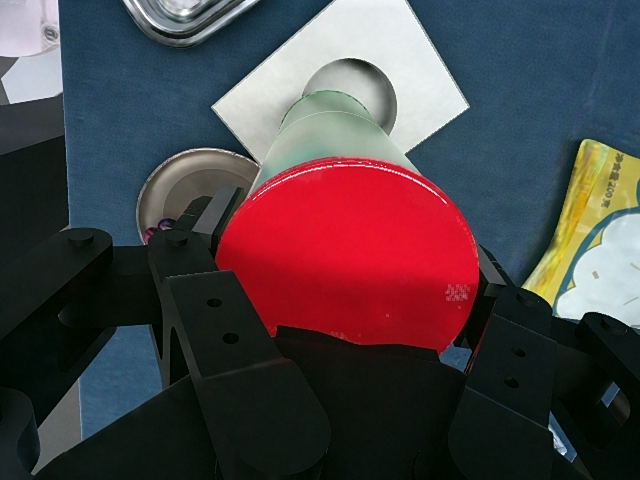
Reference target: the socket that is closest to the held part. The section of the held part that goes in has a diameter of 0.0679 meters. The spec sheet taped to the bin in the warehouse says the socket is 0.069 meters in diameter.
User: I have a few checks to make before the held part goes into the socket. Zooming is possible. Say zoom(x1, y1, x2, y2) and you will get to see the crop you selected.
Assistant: zoom(210, 40, 530, 360)
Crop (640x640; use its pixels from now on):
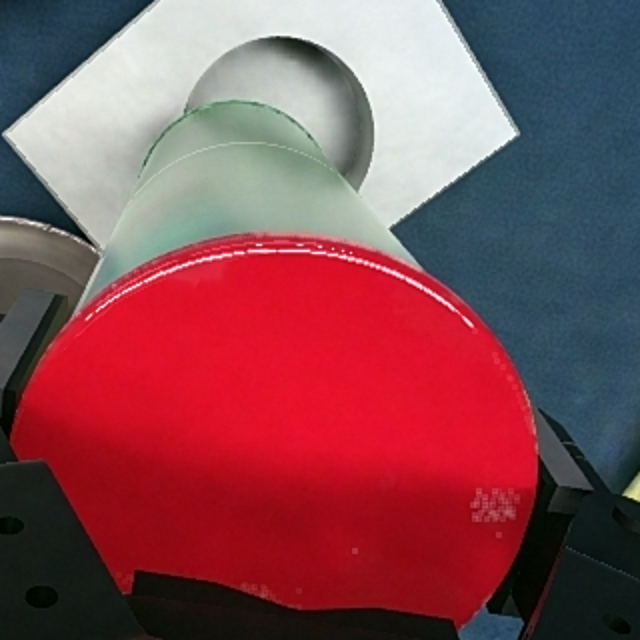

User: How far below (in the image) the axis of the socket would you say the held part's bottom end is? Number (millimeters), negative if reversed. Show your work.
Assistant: Leading end at (234, 203), socket at (276, 142)
Gap along the axis ≈ 15.8 mm
Pushed straight in, it lands at (233, 195)
Its miss has a component of 52.8 px down in the image
Scale that way ≈ 2.86 px/mm
Offset = 52.8 / 2.86 = 18.5 mm
Answer: 18.5

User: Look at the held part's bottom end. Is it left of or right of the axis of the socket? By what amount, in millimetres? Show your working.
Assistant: Leading end at (234, 203), socket at (276, 142)
Gap along the axis ≈ 15.8 mm
Pushed straight in, it lands at (233, 195)
Its miss has a component of 42.4 px left
Scale that way ≈ 2.79 px/mm
Offset = 42.4 / 2.79 = 15.2 mm
Answer: Left, 15.2 mm

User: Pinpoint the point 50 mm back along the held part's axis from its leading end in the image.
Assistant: (238, 236)

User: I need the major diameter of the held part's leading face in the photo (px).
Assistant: 199 px

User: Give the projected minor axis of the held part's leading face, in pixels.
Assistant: 195 px

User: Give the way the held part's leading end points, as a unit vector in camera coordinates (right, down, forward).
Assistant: [-0.01, -0.41, 0.91]

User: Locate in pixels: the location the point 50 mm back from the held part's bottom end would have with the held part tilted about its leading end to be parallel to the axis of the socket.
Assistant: (239, 236)
